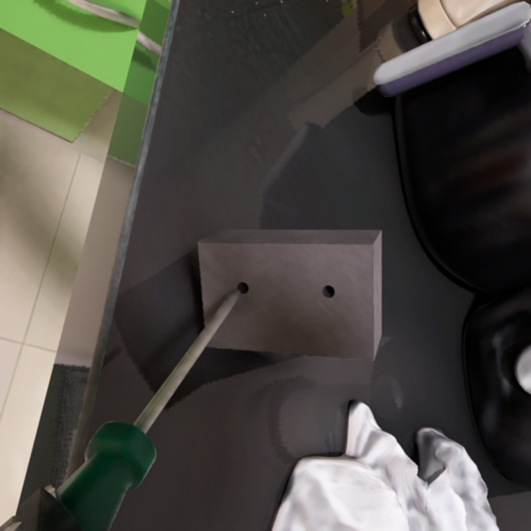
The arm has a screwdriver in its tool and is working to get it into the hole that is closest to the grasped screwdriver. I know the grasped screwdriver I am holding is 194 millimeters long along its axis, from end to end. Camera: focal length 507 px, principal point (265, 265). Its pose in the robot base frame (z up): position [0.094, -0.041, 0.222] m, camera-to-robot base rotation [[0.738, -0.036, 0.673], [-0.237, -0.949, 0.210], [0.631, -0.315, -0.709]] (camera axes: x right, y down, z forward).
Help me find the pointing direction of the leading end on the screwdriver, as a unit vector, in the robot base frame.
[0.80, 0.50, -0.32]
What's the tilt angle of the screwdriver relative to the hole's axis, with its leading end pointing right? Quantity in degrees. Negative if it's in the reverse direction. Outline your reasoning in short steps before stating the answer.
Leading end at (237, 291)
50 mm back along its center line: (194, 352)
If it were straight, that would be at (187, 330)
The difference has a component of 5.5 px right
At about 2.47 px/mm, that's 5.5 / 2.47 = 2.2 mm
Its rear end leans asin(2.2 / 50) = 3° that way, so its leading end points left
Final answer: -3
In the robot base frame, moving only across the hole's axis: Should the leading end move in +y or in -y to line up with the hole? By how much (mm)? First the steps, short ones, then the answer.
Move right ≈ 0.1 mm, along [0.49, -0.36, 0.79]
Move down in the image ≈ 0.1 mm, along [0.13, -0.87, -0.48]
y: 0.1 × -0.36 + 0.1 × -0.87 = -0.1 mm
Final answer: 0.1 mm -y
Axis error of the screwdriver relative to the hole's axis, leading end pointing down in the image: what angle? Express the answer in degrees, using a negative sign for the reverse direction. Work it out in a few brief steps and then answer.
Leading end at (237, 291)
50 mm back along its center line: (194, 352)
If it were straight, that would be at (187, 330)
The difference has a component of 21.4 px down in the image
At about 2.52 px/mm, that's 21.4 / 2.52 = 8.5 mm
Its rear end leans asin(8.5 / 50) = 10° that way, so its leading end points up in the image
Final answer: -10
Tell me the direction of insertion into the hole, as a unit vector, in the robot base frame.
[0.86, 0.34, -0.38]
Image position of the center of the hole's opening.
(242, 288)
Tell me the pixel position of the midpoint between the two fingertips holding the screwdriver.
(66, 518)
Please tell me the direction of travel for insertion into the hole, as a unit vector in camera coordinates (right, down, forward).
[0.31, -0.24, 0.92]
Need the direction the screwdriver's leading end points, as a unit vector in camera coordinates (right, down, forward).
[0.27, -0.40, 0.88]
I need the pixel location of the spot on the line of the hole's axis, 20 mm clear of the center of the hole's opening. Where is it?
(226, 300)
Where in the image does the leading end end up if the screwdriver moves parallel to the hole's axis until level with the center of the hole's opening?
(242, 287)
